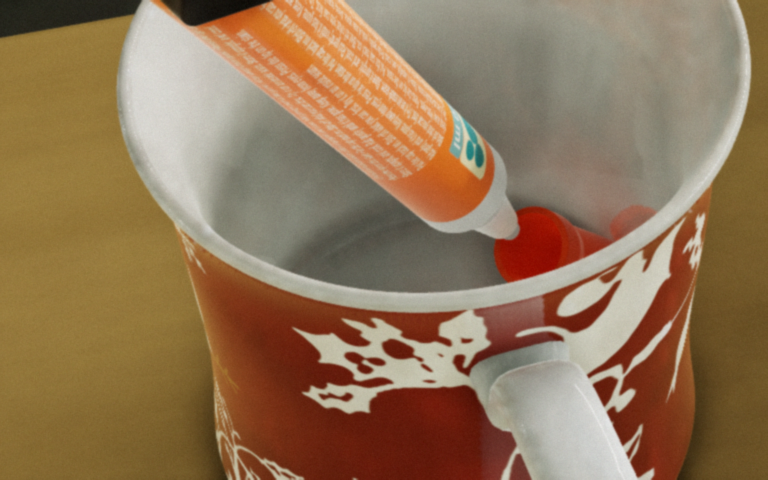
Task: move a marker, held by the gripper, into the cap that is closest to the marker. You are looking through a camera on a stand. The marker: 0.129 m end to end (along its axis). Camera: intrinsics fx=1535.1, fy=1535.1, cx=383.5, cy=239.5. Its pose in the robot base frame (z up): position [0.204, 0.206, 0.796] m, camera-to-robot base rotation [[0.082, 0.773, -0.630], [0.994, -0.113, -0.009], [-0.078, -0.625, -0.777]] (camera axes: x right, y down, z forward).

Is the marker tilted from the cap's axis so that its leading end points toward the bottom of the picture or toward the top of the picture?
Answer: down
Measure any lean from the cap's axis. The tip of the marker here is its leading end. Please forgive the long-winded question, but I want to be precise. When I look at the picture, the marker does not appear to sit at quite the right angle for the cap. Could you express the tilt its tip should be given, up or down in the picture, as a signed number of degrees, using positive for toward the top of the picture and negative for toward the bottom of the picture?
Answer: +11.4°
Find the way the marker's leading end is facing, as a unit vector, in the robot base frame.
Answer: [-0.27, 0.37, -0.89]
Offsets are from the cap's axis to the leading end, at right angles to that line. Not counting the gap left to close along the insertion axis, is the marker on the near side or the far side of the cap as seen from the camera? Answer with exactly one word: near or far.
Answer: far
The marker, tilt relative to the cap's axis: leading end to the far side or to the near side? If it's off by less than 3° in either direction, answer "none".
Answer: far side
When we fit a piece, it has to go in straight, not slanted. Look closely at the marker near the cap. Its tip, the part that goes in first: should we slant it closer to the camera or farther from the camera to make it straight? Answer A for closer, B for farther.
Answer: A
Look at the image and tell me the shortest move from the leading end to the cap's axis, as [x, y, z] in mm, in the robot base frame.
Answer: [2.7, 1.0, -0.6]
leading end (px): [511, 231]
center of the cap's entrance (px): [530, 248]
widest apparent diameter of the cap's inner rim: 71 px
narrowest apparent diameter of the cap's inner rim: 61 px
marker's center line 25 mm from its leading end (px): [459, 185]
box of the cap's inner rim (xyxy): [499, 213, 561, 283]
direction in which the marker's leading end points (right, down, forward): [0.42, 0.30, 0.86]
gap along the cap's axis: 4.2 mm
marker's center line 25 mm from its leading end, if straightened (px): [436, 209]
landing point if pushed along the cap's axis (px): [523, 234]
